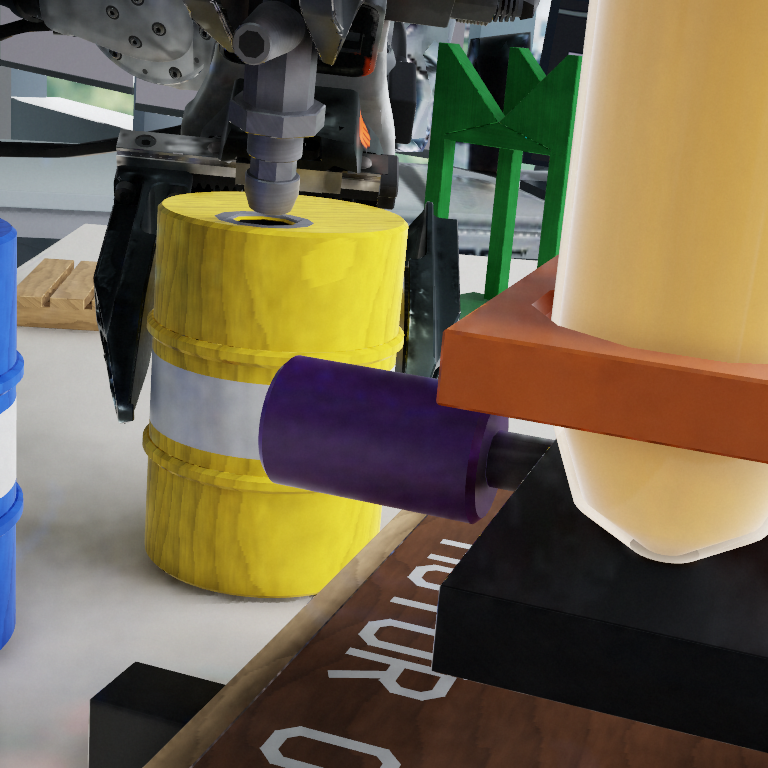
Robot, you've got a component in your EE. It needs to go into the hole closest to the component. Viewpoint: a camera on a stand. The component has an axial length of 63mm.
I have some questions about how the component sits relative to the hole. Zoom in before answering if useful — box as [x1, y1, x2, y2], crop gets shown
[130, 0, 420, 290]
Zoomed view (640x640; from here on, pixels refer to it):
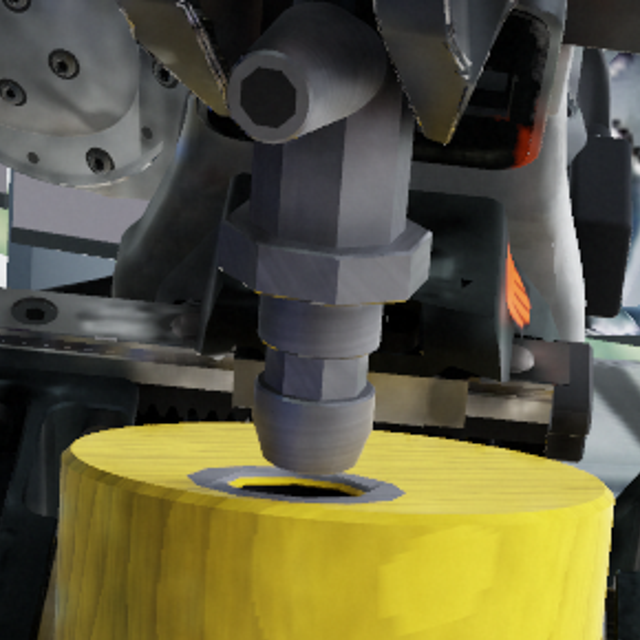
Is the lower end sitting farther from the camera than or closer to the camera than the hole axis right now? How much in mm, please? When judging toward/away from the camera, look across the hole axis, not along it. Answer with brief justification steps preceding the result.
Lower end at (309,459), hole at (296,485)
Gap along the axis ≈ 4.0 mm
Pushed straight in, it lands at (307,499)
Its miss has a component of 13.1 px closer to the camera
Scale that way ≈ 1.56 px/mm
Offset = 13.1 / 1.56 = 8.4 mm
=> 8.4 mm closer
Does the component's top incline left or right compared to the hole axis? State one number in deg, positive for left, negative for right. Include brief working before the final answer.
Lower end at (309,459)
30 mm back along its center line: (332,163)
If it were straight, that would be at (327,152)
The difference has a component of 5.4 px right
At about 10.41 px/mm, that's 5.4 / 10.41 = 0.5 mm
Its top leans asin(0.5 / 30) = 1° that way, so its lower end points left
=> -1
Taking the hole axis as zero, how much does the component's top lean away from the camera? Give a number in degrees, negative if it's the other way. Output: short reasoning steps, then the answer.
If it were straight, the component would be seen about 82° from end-on
It's seen about 70° from end-on
Its top leans 82 - 70 = 12° closer to the camera, so its lower end points farther from the camera
=> -12
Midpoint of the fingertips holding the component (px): (348,131)
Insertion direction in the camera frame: [-0.08, 0.96, 0.27]
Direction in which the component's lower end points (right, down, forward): [-0.11, 0.88, 0.46]
